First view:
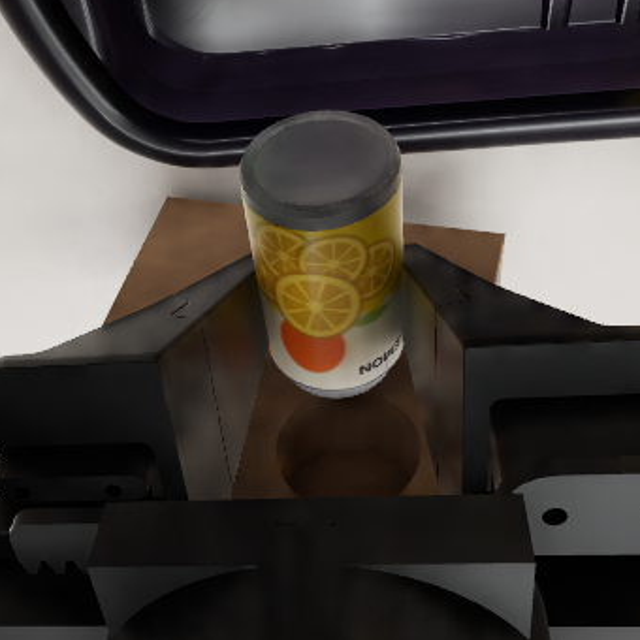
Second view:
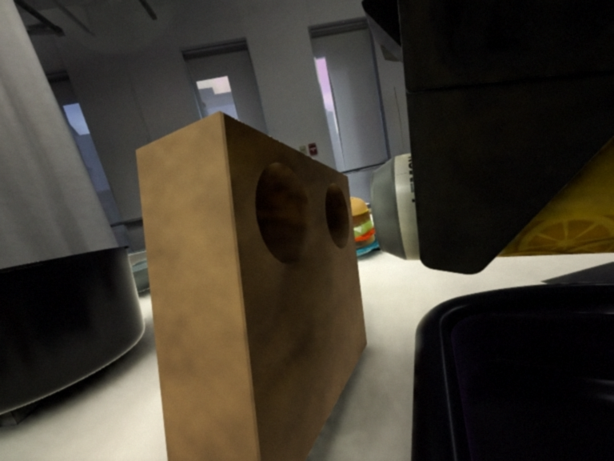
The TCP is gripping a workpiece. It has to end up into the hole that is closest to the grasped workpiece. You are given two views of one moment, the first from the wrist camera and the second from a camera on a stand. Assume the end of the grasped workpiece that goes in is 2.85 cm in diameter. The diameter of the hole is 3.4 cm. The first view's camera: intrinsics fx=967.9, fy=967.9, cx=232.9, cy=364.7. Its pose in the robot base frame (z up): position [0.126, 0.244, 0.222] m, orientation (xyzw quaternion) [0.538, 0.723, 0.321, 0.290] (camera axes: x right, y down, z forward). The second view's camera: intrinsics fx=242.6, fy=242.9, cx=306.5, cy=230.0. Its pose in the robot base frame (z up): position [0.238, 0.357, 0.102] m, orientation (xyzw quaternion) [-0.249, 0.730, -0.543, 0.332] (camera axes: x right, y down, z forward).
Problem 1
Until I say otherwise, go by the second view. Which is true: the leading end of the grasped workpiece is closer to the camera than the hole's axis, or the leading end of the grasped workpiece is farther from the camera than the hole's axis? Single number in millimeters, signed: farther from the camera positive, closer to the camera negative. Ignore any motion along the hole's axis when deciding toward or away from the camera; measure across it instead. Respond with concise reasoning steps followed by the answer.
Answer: The second view: leading end at x=379, y=211, hole at x=288, y=213
The first view: leading end at x=338, y=355, hole at x=347, y=448
Let g be the gap along the axis, d the offset away from the second view's camera, and s the offset downward in the second view
s ≈ 3.6 mm
In the second view it looks 25.9 mm out along the axis: 0.85 g + 0.52 d - 0.01 s = 25.9
In the first view it looks -0.5 mm across the axis (right is positive): -0.98 d + 0.21 s = -0.5
Solving: g = 29.7 mm, d = 1.3 mm
Final answer: 1.3
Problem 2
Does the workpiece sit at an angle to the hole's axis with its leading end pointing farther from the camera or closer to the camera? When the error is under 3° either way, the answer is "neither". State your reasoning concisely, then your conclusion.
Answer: If it were straight, the workpiece would be seen about 80° from end-on
It's seen about 80° from end-on
Its tail end leans 80 - 80 = 0°
Final answer: neither
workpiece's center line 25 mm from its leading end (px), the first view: x=329, y=272
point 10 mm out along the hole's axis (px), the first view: x=345, y=423
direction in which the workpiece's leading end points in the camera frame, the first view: [0.15, 0.63, 0.76]
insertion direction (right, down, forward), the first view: [0.13, 0.63, 0.77]
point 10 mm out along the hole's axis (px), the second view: x=314, y=209
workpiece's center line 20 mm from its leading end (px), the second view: x=460, y=200
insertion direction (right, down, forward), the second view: [-0.88, 0.11, 0.46]
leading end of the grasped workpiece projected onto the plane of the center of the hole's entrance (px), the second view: x=291, y=223
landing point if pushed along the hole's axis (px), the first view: x=344, y=435
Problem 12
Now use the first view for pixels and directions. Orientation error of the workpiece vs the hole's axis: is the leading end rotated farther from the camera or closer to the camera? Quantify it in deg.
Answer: 0°
